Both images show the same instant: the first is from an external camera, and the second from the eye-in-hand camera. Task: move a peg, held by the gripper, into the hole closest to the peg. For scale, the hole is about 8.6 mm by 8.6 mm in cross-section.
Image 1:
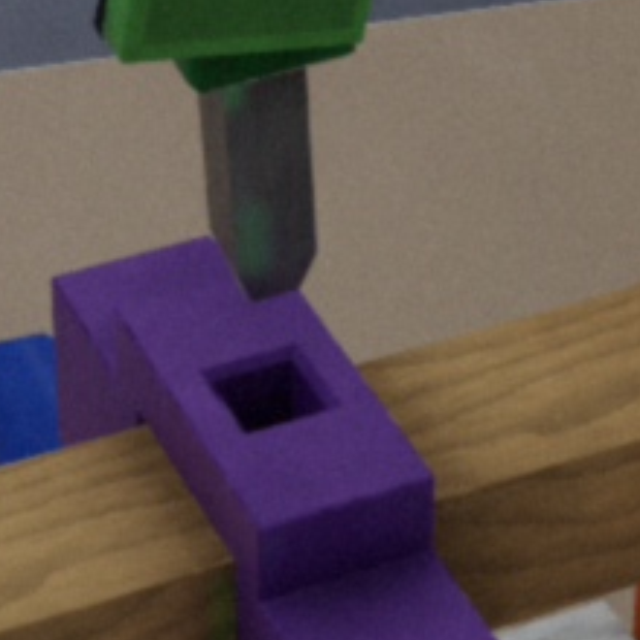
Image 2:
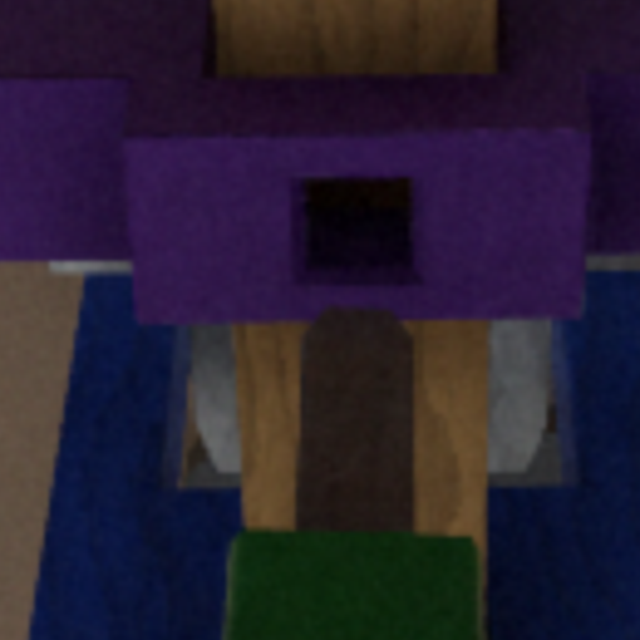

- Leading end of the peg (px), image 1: x=266, y=281
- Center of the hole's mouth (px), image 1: x=269, y=388
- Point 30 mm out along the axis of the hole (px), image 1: x=267, y=133
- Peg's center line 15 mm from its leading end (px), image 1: x=257, y=153
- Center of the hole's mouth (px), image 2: x=358, y=230
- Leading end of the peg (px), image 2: x=357, y=332
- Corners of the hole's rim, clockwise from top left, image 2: x=296, y=181, x=417, y=180, x=417, y=278, x=300, y=279
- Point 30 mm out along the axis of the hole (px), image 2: x=356, y=477
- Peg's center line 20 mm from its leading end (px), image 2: x=354, y=519
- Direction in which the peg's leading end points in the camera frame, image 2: [-0.01, -0.64, 0.77]
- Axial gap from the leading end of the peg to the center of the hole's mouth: 13 mm
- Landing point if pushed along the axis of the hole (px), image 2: x=357, y=233
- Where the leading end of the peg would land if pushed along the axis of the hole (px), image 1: x=267, y=389

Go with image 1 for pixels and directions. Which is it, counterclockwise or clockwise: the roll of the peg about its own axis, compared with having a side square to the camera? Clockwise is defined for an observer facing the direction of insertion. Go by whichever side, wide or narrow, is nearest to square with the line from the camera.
Counterclockwise

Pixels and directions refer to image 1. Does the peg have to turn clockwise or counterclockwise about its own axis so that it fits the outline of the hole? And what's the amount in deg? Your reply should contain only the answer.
Counterclockwise, 3°

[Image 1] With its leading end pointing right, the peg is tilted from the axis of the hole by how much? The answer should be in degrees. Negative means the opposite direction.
3

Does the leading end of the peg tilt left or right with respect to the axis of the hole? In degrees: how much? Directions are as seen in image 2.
0°

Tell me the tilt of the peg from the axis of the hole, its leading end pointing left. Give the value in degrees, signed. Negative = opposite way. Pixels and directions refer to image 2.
0
